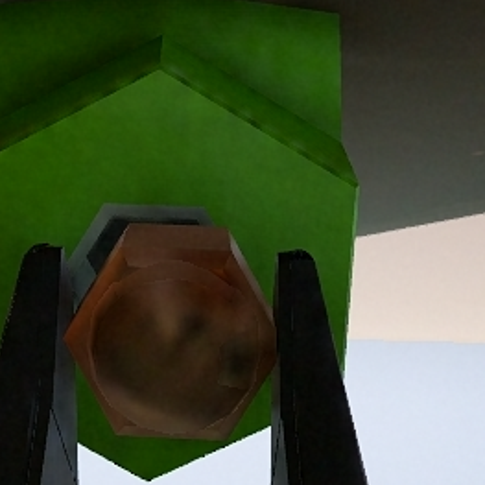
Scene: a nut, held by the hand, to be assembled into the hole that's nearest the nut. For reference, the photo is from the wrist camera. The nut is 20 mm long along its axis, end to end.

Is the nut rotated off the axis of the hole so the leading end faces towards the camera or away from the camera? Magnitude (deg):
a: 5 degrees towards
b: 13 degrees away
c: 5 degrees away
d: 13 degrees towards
b
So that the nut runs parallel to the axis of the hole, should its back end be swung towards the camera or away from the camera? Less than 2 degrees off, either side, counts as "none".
away
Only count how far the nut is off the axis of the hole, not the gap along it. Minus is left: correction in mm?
-3 mm
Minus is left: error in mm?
3 mm
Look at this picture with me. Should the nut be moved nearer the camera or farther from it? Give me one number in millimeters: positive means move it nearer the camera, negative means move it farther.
-12 mm
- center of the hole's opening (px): [152, 286]
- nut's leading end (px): [176, 306]
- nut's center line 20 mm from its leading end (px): [172, 363]
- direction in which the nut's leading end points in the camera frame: [0.04, -0.04, 1.00]
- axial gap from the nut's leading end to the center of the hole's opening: 29 mm
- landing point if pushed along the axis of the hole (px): [179, 202]
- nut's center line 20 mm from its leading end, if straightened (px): [172, 415]
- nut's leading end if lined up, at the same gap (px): [143, 407]
